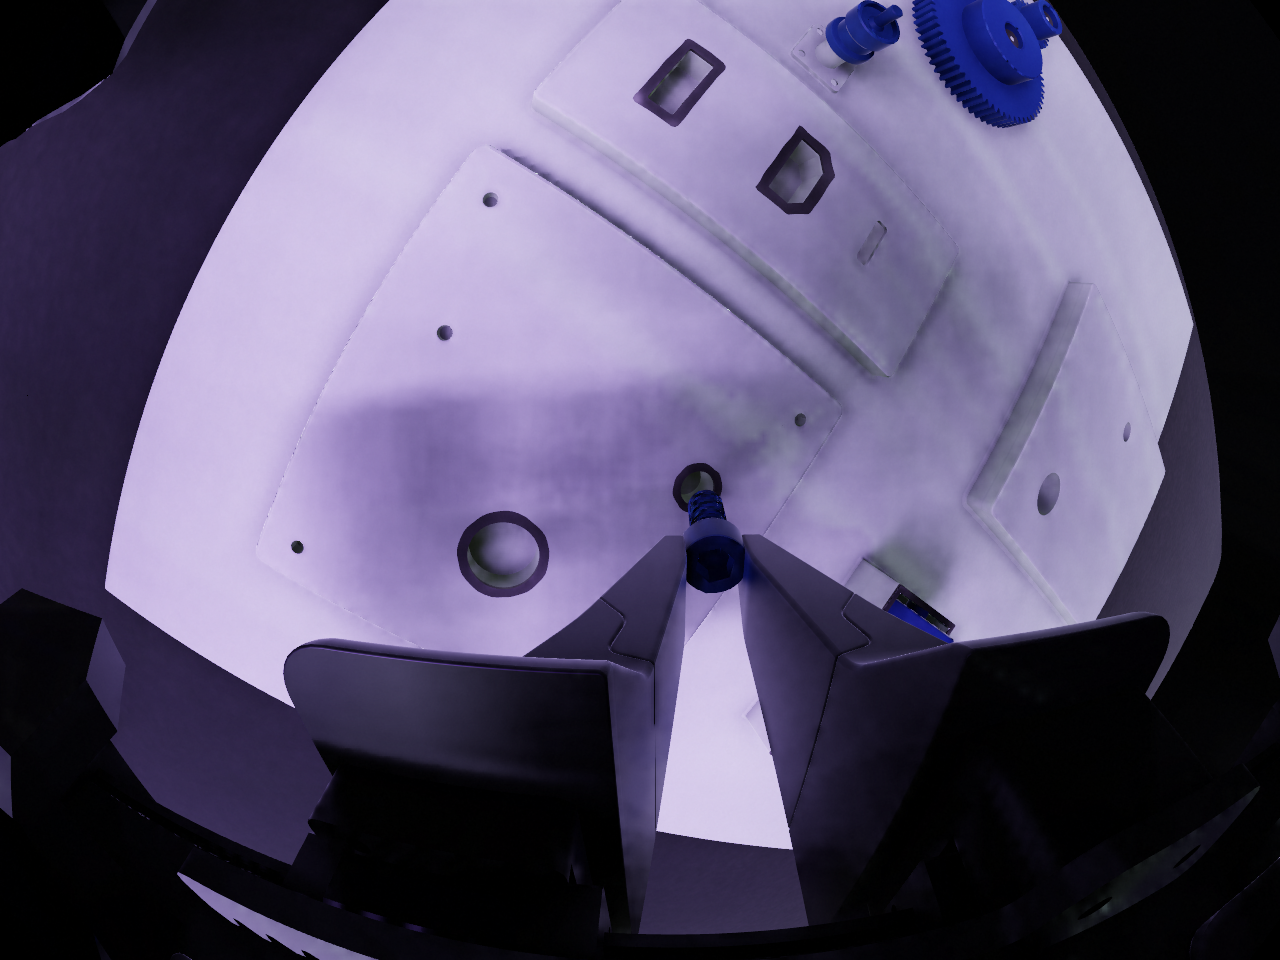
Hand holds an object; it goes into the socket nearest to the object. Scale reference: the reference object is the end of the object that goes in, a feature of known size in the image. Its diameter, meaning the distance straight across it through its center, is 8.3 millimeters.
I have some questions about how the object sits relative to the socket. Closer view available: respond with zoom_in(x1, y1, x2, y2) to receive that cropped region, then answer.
zoom_in(620, 420, 790, 590)
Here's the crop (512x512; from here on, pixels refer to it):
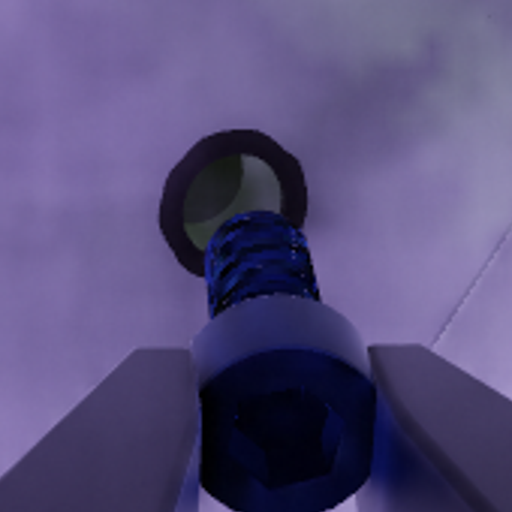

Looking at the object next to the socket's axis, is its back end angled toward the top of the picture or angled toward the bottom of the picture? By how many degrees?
5.3 degrees down

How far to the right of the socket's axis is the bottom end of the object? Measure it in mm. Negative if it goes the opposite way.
0

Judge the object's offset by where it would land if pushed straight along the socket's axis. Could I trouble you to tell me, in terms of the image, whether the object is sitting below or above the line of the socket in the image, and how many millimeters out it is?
Below, 3 mm

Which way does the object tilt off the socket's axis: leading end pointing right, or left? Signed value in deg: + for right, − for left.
16.8

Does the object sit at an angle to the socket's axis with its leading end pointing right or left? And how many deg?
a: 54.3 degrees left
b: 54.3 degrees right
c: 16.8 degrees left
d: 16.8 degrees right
d
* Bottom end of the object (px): (256, 256)
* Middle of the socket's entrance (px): (234, 207)
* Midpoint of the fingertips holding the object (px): (258, 419)
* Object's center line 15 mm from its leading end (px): (270, 343)
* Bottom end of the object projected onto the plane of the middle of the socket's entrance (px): (237, 239)
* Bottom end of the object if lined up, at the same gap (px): (254, 223)
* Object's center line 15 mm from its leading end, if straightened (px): (332, 322)
